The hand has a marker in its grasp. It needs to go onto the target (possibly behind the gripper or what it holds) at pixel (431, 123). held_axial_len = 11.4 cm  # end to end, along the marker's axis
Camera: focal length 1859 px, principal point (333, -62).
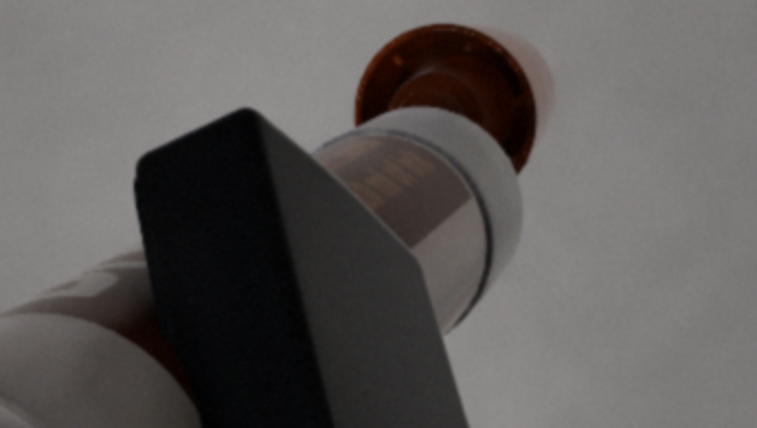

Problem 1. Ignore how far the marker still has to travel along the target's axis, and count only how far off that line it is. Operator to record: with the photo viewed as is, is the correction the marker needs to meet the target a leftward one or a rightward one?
Leftward
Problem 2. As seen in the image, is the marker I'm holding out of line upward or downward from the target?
downward
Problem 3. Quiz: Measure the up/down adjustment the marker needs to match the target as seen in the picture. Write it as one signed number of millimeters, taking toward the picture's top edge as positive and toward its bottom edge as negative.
+6.3 mm
